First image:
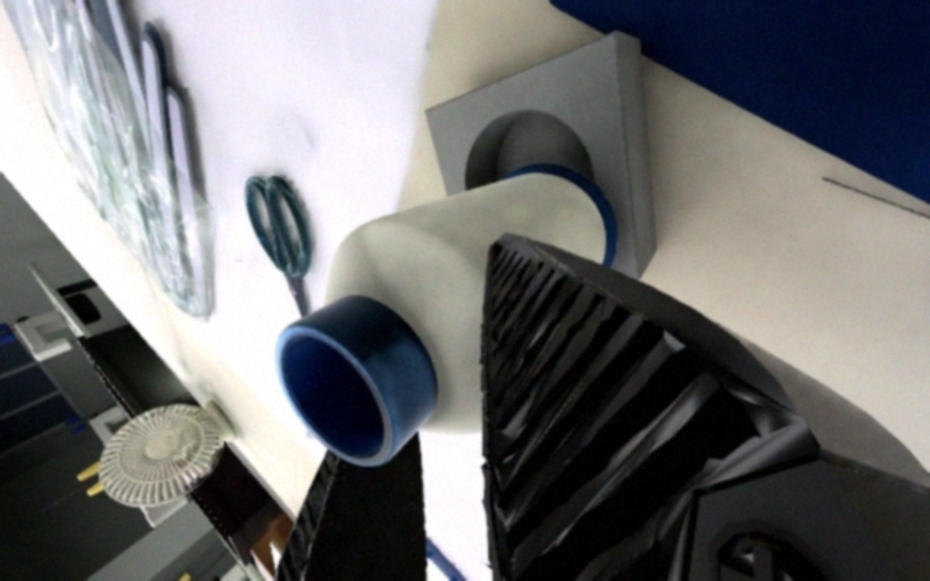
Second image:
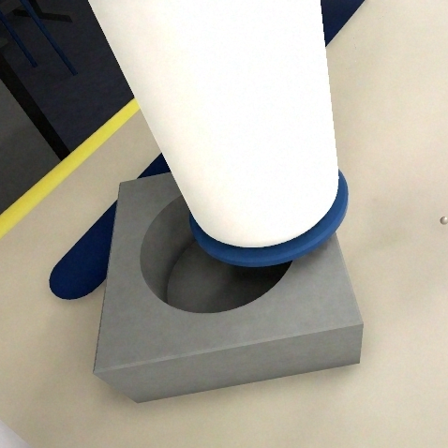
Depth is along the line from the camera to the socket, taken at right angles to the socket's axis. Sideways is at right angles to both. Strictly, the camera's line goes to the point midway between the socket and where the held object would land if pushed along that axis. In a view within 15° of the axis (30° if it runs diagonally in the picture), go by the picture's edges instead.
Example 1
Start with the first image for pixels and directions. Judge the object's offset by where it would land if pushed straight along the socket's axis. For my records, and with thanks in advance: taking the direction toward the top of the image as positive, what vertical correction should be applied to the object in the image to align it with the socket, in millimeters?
+22 mm

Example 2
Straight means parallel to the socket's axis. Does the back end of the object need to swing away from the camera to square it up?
Yes

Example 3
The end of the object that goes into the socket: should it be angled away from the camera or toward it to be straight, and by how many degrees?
Toward the camera, 6°

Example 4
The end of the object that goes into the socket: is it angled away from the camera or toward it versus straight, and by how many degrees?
Away from the camera, 6°
